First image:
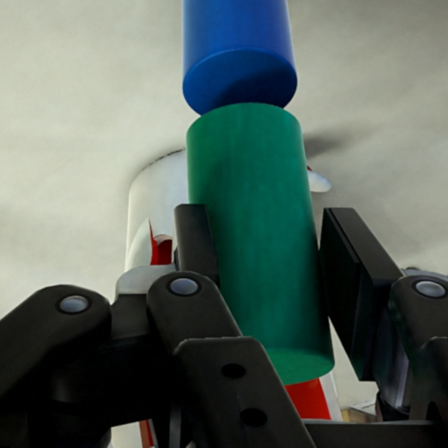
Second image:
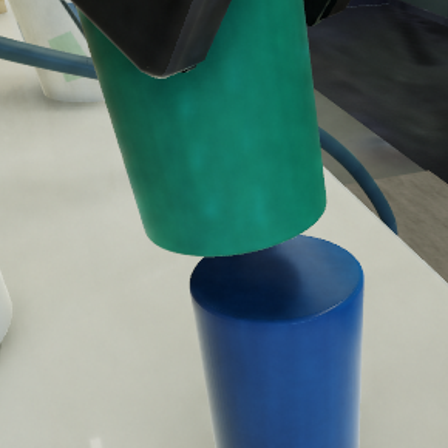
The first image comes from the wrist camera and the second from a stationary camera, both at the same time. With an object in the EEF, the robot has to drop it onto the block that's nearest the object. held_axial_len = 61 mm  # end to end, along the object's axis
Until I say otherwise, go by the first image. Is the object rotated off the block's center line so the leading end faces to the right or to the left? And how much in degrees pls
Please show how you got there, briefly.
Leading end at [242, 134]
50 mm back along its center line: [260, 322]
If it were straight, that would be at [255, 314]
The difference has a component of 5.0 px to the right
At about 4.59 px/mm, that's 5.0 / 4.59 = 1.1 mm
Its back end leans asin(1.1 / 50) = 1° that way, so its leading end points to the left
So: left, 1°

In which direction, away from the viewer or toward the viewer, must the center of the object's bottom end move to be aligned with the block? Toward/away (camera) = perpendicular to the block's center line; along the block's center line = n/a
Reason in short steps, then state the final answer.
The first image: leading end at [242, 134], block at [239, 89]
The second image: leading end at [237, 214], block at [277, 272]
Let g be the gap along the axis, d the offset away from the first image's camera, and s the offset to the right in the first image
s ≈ 0.0 mm
In the first image it looks 11.6 mm out along the axis: 0.75 g + 0.66 d = 11.6
In the second image it looks -5.9 mm across the axis (right is positive): -0.91 d - 0.42 s = -5.9
Solving: g = 9.8 mm, d = 6.5 mm
So: toward

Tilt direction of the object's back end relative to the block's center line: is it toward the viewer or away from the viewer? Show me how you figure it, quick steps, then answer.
If it were straight, the object would be seen about 52° from end-on
It's seen about 58° from end-on
Its back end leans 58 - 52 = 6° away from the viewer, so its leading end points toward the viewer
So: away

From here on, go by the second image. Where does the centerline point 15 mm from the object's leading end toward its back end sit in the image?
[218, 122]

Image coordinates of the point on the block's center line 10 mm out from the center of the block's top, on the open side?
[273, 218]

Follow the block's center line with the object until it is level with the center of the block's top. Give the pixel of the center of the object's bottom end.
[242, 266]

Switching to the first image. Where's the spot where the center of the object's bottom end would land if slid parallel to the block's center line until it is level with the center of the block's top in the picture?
[240, 105]

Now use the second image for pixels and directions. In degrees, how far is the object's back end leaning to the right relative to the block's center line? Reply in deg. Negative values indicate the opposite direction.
-6

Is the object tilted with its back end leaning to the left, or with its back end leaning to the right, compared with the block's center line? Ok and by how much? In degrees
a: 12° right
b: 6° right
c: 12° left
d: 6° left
d
